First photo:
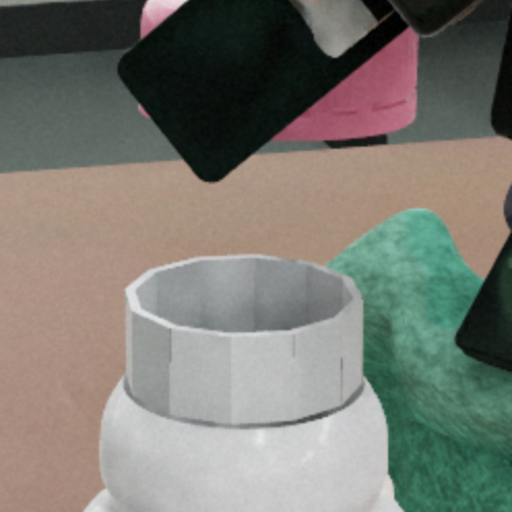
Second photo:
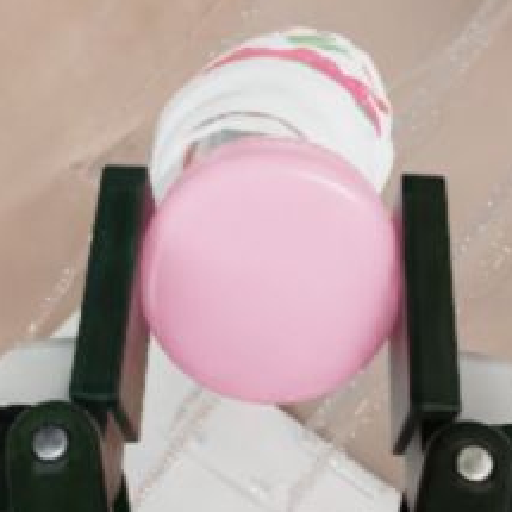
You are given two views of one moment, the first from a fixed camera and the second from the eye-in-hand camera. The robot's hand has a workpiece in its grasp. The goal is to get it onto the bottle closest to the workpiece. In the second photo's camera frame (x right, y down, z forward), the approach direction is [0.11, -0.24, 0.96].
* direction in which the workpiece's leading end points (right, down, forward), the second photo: [0.03, -0.26, 0.97]
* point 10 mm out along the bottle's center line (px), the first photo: (243, 228)
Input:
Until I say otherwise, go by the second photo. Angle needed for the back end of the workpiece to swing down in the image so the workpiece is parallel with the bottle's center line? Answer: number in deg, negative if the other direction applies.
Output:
-1
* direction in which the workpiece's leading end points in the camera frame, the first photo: [-0.02, 0.98, 0.21]
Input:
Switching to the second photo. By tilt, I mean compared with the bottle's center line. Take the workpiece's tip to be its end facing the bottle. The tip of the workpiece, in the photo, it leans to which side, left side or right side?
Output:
left
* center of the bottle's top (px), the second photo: (236, 211)
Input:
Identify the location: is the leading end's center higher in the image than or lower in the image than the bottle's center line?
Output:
lower
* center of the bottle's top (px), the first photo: (243, 293)
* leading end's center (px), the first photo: (276, 109)
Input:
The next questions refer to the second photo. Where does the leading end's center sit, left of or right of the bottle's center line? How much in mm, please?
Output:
right, 9 mm
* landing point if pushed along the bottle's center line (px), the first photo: (276, 274)
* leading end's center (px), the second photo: (271, 257)
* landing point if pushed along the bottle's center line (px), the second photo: (284, 225)
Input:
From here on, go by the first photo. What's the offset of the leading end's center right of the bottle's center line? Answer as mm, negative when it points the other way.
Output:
5
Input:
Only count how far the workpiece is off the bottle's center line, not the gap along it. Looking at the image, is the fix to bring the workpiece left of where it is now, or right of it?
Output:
The fix is to bring it left.
